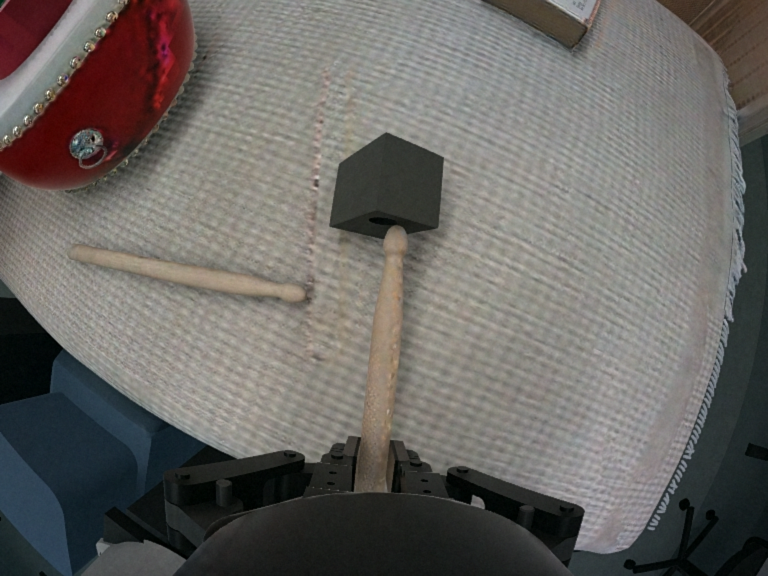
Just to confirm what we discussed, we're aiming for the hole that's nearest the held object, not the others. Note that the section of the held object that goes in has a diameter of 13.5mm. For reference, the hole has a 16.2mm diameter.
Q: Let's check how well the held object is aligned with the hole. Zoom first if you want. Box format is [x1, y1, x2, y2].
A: [350, 200, 470, 320]
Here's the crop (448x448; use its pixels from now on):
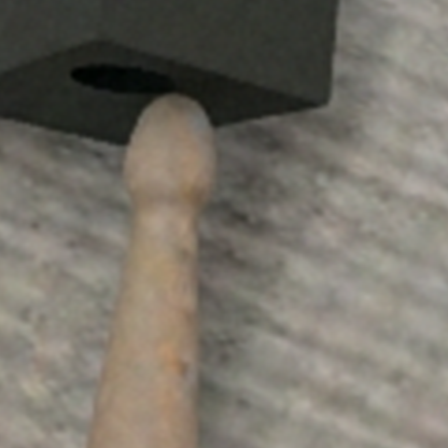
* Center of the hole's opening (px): (123, 80)
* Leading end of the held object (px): (177, 98)
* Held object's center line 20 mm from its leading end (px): (164, 226)
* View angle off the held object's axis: 69°
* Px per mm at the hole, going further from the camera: 1.7
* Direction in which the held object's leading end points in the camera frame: [0.10, -0.98, 0.18]
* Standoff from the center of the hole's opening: 1.3 mm
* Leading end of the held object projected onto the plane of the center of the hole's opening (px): (178, 90)
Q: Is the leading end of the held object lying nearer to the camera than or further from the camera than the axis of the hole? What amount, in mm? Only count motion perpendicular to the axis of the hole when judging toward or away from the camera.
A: Unclear from this view: probably between 2.0 mm nearer and 7.0 mm further. A closer look or another angle would help.
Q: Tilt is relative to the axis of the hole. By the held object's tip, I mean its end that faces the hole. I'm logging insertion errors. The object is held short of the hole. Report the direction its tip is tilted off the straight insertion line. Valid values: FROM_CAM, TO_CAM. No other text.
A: FROM_CAM
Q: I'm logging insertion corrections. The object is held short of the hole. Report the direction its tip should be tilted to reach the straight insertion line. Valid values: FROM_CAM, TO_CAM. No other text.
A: TO_CAM
